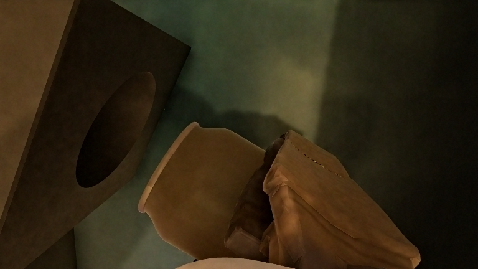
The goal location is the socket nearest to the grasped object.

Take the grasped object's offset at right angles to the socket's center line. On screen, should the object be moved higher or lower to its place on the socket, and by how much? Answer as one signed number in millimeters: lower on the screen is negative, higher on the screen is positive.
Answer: +5.7 mm

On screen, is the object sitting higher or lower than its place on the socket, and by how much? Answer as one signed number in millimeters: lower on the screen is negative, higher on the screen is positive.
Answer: -5.7 mm

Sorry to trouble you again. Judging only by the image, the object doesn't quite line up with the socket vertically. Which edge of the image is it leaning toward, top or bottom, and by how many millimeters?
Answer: Bottom, 5.7 mm

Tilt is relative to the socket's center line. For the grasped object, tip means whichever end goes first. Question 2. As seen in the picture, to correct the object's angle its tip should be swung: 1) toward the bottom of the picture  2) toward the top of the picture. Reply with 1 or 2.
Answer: 1

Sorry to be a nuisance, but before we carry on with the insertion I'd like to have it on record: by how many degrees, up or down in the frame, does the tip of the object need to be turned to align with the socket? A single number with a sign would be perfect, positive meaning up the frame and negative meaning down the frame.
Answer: -4.0°

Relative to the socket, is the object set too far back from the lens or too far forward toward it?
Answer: Too far back from the lens, 3.0 mm.
